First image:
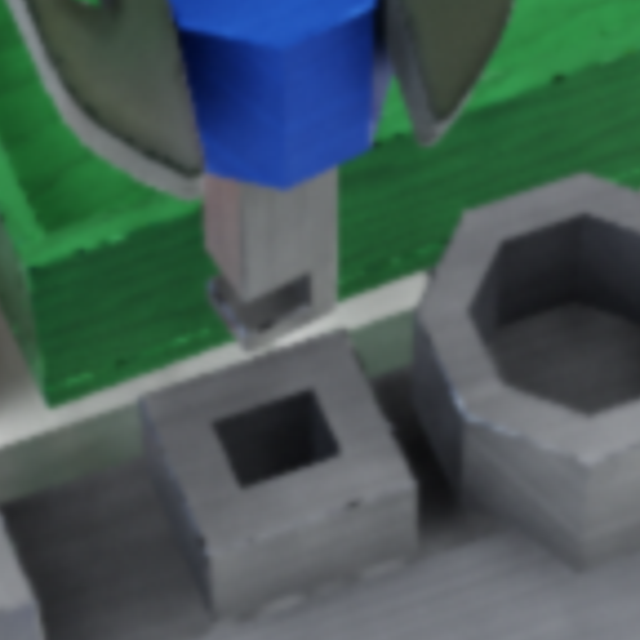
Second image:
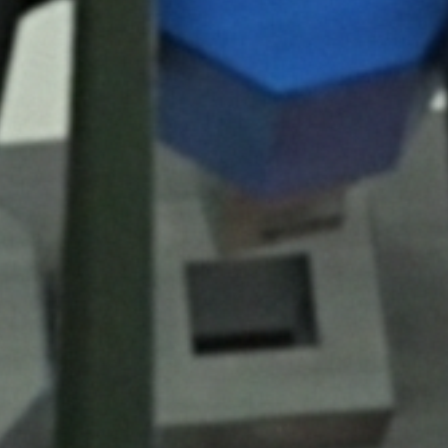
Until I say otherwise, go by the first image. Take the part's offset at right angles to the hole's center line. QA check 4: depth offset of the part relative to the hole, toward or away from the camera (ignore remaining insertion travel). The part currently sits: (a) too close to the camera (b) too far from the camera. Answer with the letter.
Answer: a

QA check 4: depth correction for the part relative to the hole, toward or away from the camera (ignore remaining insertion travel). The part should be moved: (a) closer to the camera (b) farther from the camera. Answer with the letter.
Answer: b

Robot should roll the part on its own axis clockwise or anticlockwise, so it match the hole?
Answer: clockwise

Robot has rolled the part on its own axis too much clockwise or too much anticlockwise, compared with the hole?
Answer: anticlockwise
